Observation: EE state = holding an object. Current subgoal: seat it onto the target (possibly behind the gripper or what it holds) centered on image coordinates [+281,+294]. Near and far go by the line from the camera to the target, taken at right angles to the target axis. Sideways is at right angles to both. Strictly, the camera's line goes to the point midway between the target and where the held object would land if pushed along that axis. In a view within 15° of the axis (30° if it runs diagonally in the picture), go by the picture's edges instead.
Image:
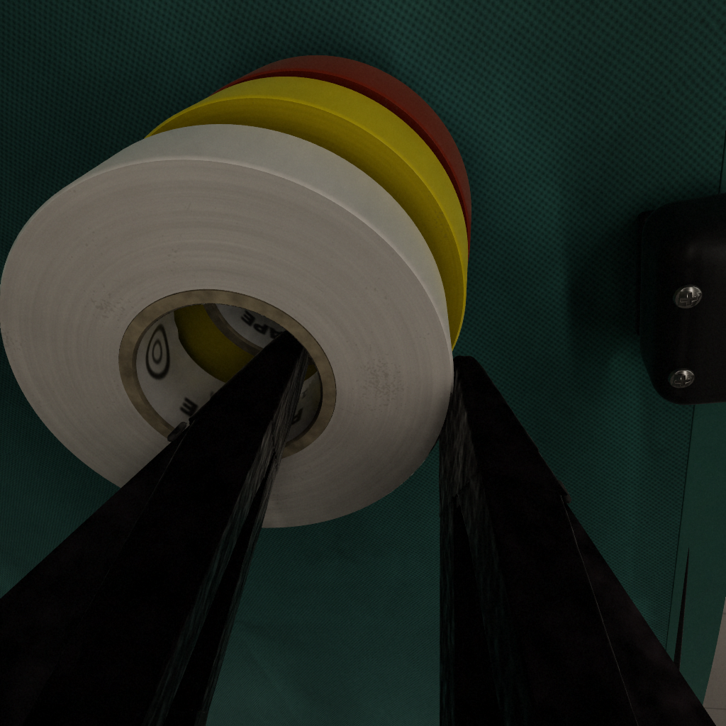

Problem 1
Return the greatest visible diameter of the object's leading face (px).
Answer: 402 px
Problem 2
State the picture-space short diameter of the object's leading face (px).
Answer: 326 px
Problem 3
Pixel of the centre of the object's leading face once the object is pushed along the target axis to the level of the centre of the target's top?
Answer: (267, 303)
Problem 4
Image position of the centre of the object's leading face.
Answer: (252, 328)
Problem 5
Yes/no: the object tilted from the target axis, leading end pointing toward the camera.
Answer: no
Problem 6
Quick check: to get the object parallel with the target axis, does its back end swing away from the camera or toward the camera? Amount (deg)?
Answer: away, 4°
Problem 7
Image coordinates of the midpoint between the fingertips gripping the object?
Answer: (380, 347)
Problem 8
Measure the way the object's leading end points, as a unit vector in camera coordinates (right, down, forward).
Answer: [0.06, -0.58, 0.81]
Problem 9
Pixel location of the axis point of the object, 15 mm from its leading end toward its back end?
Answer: (233, 372)
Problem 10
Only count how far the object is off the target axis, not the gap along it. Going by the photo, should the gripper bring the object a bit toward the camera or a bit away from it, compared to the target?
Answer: A bit toward the camera, 3.8 mm.
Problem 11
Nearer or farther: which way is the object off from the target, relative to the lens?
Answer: Farther
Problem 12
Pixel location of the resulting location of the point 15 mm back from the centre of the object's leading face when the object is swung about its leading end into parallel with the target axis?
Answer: (225, 372)
